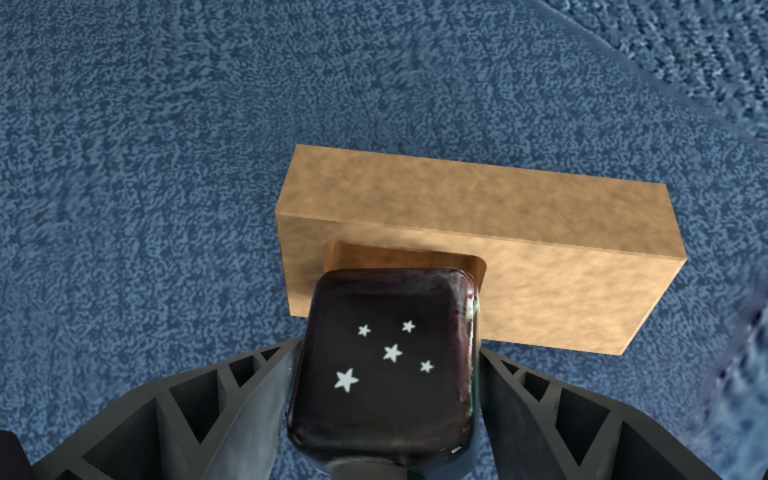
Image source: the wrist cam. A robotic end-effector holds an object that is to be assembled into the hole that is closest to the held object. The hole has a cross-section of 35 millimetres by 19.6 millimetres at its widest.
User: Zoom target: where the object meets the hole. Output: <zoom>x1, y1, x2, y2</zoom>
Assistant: <zoom>190, 80, 590, 480</zoom>
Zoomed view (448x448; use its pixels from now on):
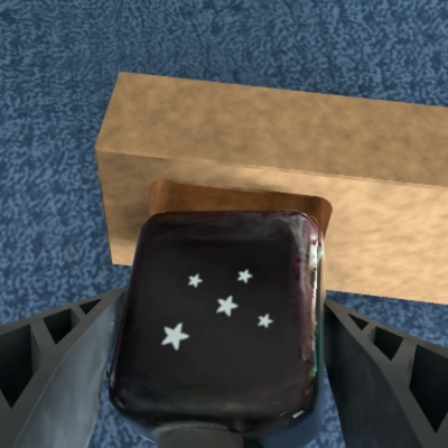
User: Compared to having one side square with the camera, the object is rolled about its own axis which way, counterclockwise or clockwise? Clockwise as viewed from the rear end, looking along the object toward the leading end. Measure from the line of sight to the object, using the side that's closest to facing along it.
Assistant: counterclockwise
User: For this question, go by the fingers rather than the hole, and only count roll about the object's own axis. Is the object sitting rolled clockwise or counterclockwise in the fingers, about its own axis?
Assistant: counterclockwise
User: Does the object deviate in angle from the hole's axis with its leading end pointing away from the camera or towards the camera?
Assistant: towards
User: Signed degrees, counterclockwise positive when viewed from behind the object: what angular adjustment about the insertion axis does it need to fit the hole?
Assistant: -13
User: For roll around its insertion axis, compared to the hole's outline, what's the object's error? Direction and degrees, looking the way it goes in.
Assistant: Counterclockwise 13°
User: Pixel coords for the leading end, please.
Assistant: (235, 235)
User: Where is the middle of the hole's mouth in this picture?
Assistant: (237, 219)
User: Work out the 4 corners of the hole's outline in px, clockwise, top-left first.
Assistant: (147, 176), (335, 198), (318, 258), (151, 238)
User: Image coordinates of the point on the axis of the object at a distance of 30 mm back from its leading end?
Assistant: (218, 390)
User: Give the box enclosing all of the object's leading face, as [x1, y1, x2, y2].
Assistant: [141, 207, 324, 259]
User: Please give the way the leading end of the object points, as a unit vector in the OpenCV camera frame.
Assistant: [0.11, -0.81, 0.58]
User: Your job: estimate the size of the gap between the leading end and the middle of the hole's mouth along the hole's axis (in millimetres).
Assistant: 3.8 mm
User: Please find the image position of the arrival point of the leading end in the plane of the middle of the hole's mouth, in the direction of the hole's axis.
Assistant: (237, 219)
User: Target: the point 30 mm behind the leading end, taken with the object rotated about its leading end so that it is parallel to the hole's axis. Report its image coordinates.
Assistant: (217, 383)
